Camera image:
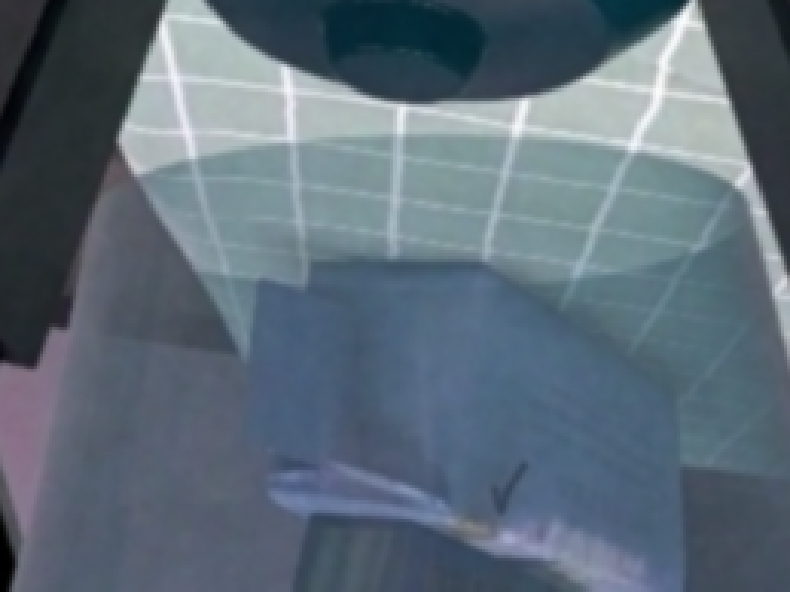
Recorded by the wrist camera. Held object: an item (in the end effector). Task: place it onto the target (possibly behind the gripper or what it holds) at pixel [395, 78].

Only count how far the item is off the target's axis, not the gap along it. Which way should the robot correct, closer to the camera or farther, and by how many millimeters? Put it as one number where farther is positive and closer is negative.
-9 mm

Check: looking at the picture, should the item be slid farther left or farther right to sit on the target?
Farther left

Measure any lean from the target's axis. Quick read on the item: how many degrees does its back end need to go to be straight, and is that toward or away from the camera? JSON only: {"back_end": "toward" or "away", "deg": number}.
{"back_end": "toward", "deg": 4}

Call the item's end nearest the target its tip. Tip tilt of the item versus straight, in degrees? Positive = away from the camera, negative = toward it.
-4°

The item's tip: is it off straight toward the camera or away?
Toward, by 4°.

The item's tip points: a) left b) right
a

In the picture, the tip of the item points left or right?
left

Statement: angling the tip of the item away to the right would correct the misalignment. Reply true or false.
true
